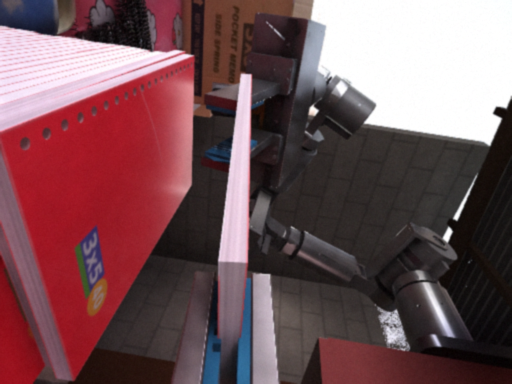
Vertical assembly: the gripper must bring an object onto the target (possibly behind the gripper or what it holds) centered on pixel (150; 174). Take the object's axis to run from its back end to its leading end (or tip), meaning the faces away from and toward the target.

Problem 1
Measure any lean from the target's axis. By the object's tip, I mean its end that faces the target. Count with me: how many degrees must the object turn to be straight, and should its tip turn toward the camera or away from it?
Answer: 4 degrees, away from the camera.

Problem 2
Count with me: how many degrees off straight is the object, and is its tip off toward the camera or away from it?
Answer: 4 degrees, toward the camera.

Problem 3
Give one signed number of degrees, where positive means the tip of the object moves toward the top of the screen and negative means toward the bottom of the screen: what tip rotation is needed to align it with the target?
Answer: 6

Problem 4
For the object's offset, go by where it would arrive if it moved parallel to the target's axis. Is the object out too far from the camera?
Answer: Yes

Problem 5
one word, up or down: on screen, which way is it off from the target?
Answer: down

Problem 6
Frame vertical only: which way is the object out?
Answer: Toward the bottom
